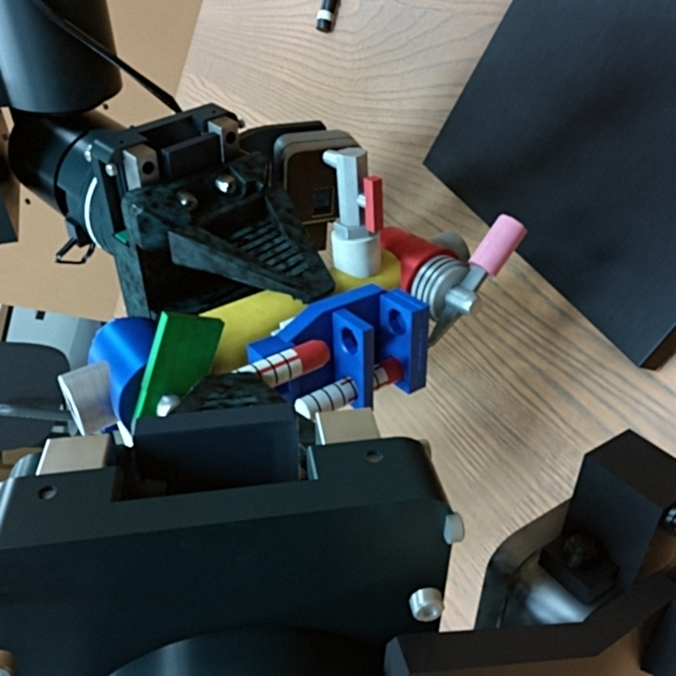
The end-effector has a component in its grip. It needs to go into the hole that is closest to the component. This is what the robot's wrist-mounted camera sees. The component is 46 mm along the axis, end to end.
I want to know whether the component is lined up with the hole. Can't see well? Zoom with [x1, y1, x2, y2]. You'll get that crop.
[220, 270, 380, 430]
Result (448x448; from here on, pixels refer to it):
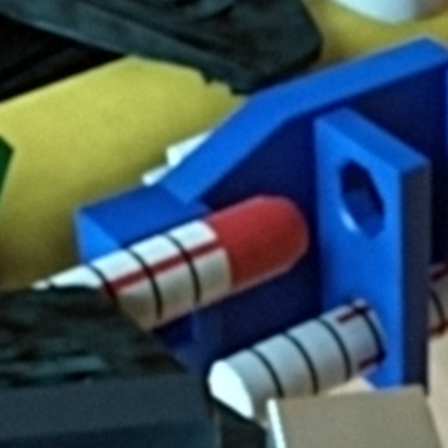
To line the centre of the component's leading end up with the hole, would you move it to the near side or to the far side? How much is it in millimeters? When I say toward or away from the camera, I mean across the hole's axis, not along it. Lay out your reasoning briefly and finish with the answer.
Leading end at (292, 225), hole at (359, 199)
Gap along the axis ≈ 11.3 mm
Pushed straight in, it lands at (370, 194)
Its miss has a component of 12.1 px to the near side
Scale that way ≈ 3.98 px/mm
Offset = 12.1 / 3.98 = 3.0 mm
So: 3.0 mm to the far side
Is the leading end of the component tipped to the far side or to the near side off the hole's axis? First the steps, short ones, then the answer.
If it were straight, the component would be seen about 64° from end-on
It's seen about 60° from end-on
Its back end leans 64 - 60 = 4° to the near side, so its leading end points to the far side
So: far side
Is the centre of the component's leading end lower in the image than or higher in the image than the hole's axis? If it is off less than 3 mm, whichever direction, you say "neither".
neither
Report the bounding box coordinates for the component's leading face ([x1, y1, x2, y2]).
[272, 194, 312, 256]
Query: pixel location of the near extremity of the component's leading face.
(307, 219)
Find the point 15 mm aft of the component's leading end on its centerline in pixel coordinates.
(185, 269)
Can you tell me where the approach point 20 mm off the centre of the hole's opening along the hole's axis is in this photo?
(220, 256)
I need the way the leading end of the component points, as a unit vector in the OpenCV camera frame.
[0.79, -0.32, 0.52]
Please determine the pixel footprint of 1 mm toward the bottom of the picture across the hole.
8.2
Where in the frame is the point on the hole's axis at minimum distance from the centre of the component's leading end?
(282, 231)
